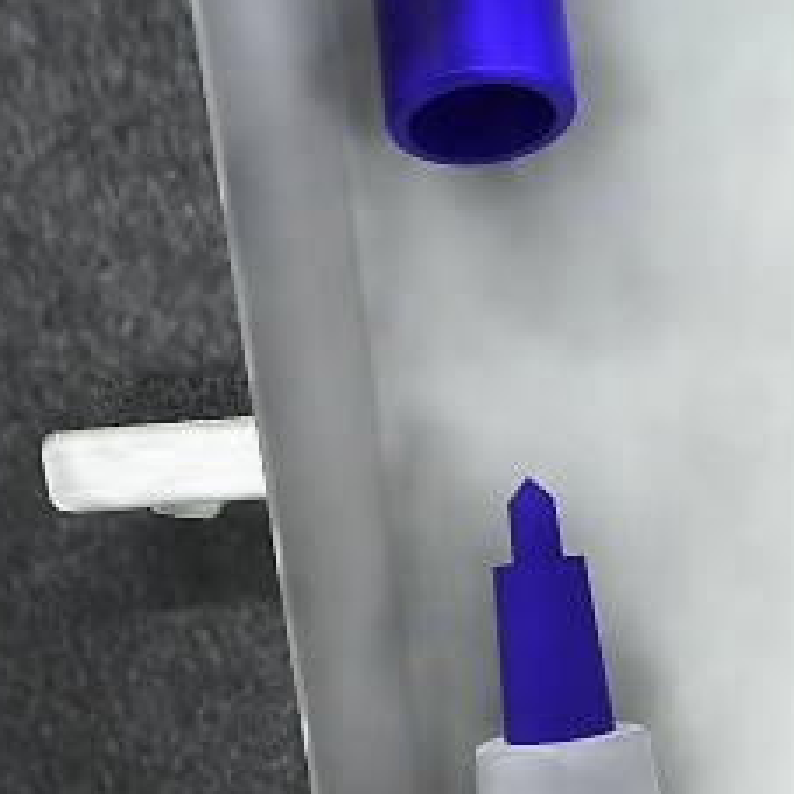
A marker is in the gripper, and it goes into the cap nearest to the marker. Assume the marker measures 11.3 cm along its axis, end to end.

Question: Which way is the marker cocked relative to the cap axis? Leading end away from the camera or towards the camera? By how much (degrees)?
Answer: 0°

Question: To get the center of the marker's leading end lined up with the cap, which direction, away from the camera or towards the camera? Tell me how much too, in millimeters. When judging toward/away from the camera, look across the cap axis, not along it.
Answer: away, 2 mm

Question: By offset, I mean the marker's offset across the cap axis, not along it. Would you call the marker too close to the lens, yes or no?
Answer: Yes
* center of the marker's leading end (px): (527, 475)
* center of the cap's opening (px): (482, 124)
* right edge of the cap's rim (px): (556, 115)
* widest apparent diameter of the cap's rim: 149 px
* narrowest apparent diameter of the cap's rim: 73 px
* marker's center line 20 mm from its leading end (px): (557, 712)
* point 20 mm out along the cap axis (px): (514, 396)
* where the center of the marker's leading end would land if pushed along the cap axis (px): (484, 111)
